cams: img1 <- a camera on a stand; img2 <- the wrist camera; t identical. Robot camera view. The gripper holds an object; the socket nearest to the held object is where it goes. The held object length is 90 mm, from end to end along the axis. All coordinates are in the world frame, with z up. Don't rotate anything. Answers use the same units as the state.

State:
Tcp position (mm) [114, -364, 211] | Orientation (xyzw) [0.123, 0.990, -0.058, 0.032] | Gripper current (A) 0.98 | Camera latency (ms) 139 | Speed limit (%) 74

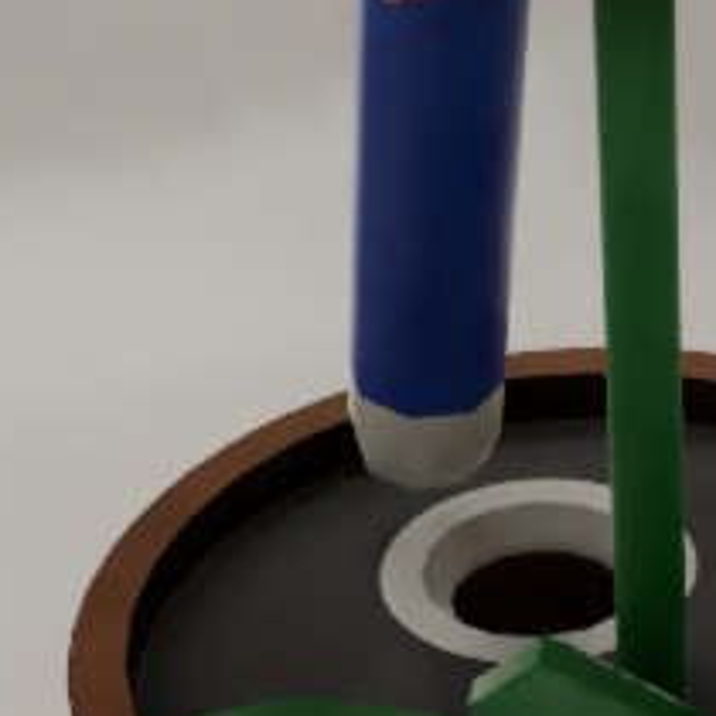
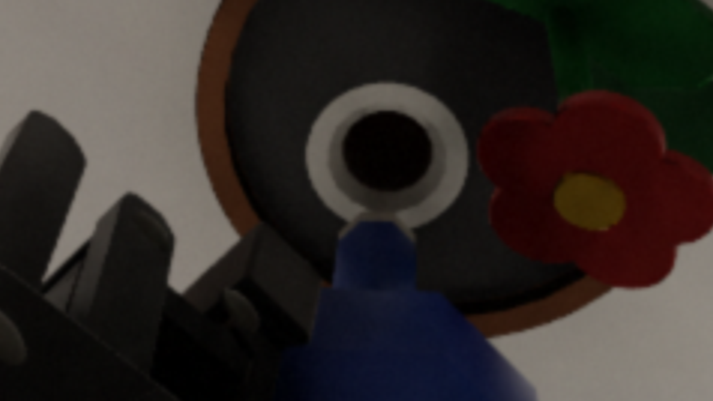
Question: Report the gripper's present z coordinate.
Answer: 211 mm

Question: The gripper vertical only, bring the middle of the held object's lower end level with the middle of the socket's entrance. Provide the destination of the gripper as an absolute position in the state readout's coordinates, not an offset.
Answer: [114, -364, 205]
